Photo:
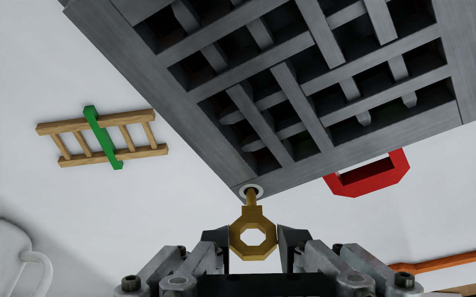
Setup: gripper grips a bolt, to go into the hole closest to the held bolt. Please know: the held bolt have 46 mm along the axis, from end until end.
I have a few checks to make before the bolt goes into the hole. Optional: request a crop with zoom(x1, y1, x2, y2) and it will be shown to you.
zoom(210, 150, 310, 250)
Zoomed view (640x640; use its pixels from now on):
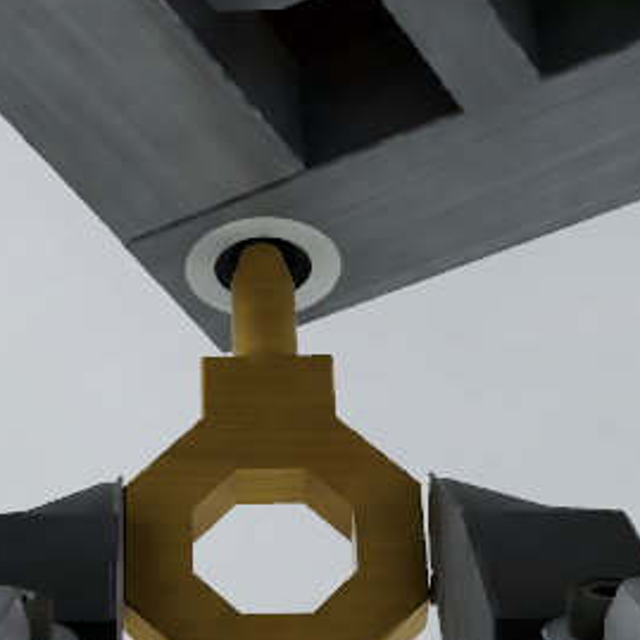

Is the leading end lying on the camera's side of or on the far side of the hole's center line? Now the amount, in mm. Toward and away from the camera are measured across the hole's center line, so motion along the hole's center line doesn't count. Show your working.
Leading end at [261, 252], hole at [263, 268]
Gap along the axis ≈ 0.8 mm
Pushed straight in, it lands at [260, 246]
Its miss has a component of 21.9 px towards the camera
Scale that way ≈ 6.69 px/mm
Offset = 21.9 / 6.69 = 3.3 mm
=> 3.3 mm to the camera's side

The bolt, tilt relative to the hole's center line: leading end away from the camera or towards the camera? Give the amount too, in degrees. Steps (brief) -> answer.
If it were straight, the bolt would be seen about 50° from end-on
It's seen about 54° from end-on
Its tail end leans 54 - 50 = 4° away from the camera, so its leading end points towards the camera
=> 4° towards

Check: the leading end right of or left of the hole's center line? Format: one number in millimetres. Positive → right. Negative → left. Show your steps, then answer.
Leading end at [261, 252], hole at [263, 268]
Gap along the axis ≈ 0.8 mm
Pushed straight in, it lands at [260, 246]
Its miss has a component of 1.2 px left
Scale that way ≈ 10.46 px/mm
Offset = 1.2 / 10.46 = 0.1 mm
=> -0.1
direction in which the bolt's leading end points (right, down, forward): [-0.01, -0.75, 0.67]
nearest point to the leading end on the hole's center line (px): [263, 274]
